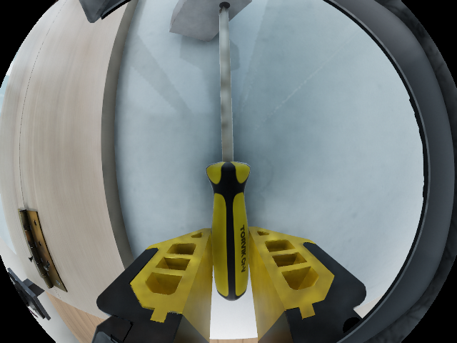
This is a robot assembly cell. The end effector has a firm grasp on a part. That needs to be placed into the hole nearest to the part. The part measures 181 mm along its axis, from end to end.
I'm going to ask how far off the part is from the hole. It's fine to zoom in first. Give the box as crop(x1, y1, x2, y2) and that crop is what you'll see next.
crop(170, 0, 270, 100)
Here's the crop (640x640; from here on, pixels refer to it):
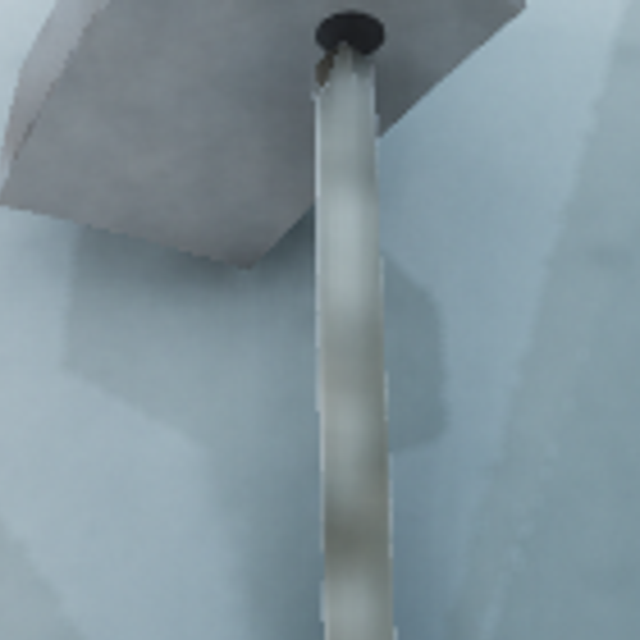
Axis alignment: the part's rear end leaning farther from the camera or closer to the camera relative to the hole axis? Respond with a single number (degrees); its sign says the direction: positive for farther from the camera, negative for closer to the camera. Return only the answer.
6
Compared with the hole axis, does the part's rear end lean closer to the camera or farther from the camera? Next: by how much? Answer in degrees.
6° farther
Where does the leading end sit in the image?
(343, 47)
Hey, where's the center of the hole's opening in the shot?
(350, 35)
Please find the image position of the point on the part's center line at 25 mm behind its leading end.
(347, 239)
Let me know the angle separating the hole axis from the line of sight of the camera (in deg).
36
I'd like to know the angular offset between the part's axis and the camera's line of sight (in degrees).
43
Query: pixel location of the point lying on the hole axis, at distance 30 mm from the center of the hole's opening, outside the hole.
(356, 242)
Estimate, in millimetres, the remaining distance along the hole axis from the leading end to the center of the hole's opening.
2.0 mm
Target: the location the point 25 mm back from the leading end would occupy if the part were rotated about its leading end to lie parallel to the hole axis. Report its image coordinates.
(347, 218)
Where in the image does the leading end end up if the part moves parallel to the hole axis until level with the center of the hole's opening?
(343, 36)
